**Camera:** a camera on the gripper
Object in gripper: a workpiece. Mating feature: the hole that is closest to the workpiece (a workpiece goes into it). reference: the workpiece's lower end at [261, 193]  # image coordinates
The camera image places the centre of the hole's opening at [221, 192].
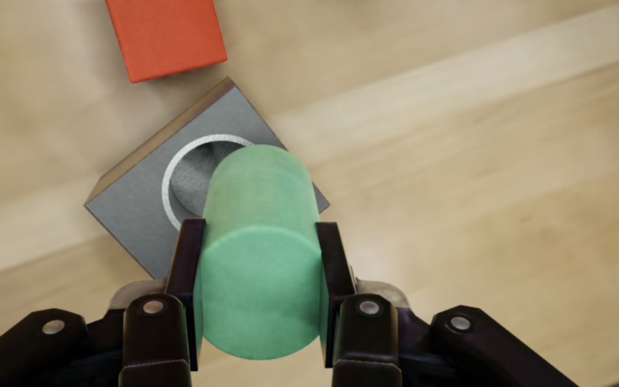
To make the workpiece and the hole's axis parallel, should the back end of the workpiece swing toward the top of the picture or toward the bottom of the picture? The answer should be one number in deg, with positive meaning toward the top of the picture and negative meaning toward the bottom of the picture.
6
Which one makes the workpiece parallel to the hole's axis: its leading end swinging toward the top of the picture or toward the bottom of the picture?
Down
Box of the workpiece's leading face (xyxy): [209, 143, 313, 240]
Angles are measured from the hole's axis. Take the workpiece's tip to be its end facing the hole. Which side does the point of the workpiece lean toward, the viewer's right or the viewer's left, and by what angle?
The viewer's right, 7°
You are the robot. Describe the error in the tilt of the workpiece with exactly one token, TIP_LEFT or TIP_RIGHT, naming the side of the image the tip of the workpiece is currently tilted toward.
TIP_RIGHT
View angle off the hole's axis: 14°
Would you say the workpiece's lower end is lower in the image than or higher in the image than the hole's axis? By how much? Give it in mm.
0.5 mm higher
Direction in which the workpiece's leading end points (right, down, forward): [-0.07, -0.35, 0.93]
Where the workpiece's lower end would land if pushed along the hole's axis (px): [259, 189]
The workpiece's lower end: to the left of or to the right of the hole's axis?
Right
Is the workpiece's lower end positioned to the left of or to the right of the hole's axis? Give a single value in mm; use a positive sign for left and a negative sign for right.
-14.1
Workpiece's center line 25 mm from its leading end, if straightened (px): [270, 212]
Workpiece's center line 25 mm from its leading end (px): [261, 220]
